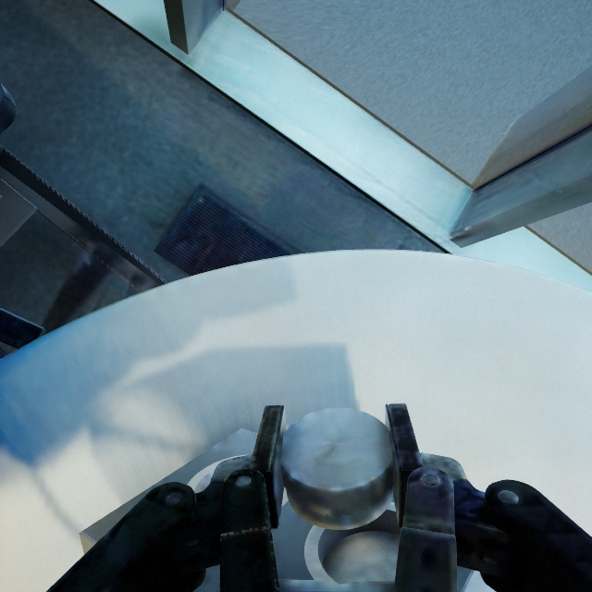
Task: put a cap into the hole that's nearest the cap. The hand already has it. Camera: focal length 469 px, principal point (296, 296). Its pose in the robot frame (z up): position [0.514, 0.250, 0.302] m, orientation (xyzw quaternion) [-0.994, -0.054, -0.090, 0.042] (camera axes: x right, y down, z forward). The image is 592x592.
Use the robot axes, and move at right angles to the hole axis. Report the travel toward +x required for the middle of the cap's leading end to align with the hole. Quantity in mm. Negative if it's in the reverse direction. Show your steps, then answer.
Move to the right ≈ 10.6 mm, along [0.95, 0.17, 0.28]
Move further from the camera ≈ -2.3 mm, along [0.21, 0.33, -0.92]
x: 10.6 × 0.95 + -2.3 × 0.21 = 9.6 mm
Answer: 9.6

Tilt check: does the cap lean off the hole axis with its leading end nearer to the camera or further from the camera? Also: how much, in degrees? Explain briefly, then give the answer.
If it were straight, the cap would be seen about 55° from end-on
It's seen about 44° from end-on
Its back end leans 55 - 44 = 11° nearer to the camera, so its leading end points further from the camera
Answer: Further, 11°

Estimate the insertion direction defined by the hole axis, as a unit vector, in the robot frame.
[0.25, -0.93, -0.28]

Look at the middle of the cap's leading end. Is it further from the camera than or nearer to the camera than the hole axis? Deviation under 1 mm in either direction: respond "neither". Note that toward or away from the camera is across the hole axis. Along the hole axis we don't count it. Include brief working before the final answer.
Leading end at (339, 483), hole at (374, 546)
Gap along the axis ≈ 24.8 mm
Pushed straight in, it lands at (344, 542)
Its miss has a component of 4.7 px further from the camera
Scale that way ≈ 2.09 px/mm
Offset = 4.7 / 2.09 = 2.2 mm
Answer: Further

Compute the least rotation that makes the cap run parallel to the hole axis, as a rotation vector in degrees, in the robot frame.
[-11, -2, -3]
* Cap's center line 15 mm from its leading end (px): (336, 450)
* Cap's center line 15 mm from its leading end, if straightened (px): (336, 444)
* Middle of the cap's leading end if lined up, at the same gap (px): (370, 485)
